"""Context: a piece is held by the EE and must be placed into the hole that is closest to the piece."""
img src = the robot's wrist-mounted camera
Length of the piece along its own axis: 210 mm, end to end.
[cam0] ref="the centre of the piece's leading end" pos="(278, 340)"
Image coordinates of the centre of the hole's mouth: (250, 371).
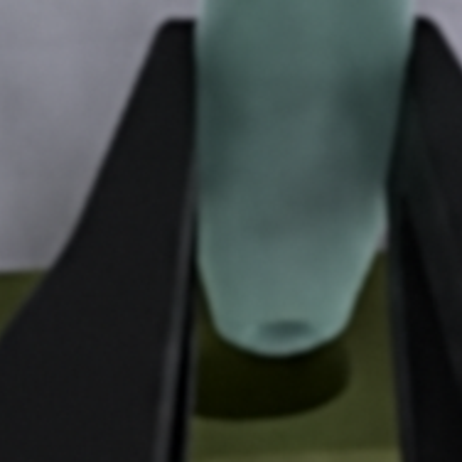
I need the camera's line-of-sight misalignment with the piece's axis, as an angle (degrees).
24.9
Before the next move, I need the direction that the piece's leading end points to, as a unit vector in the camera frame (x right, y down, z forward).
[0.04, 0.48, 0.88]
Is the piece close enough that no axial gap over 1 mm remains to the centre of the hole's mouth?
No
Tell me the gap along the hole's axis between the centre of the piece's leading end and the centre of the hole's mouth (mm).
3.6
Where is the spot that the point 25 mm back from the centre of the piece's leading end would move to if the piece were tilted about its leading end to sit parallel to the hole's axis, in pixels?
(286, 224)
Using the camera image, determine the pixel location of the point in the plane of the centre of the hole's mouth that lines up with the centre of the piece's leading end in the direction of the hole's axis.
(277, 355)
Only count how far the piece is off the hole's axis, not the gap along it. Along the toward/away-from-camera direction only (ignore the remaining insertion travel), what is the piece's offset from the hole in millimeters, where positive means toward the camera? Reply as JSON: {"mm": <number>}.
{"mm": -2.2}
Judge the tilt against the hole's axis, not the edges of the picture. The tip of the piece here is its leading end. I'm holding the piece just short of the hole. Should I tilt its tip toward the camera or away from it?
Toward the camera.
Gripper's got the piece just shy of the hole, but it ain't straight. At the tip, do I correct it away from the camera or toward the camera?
Toward
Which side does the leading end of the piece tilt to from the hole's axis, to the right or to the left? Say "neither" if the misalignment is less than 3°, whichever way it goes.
neither
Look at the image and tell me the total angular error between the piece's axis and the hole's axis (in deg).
2.5
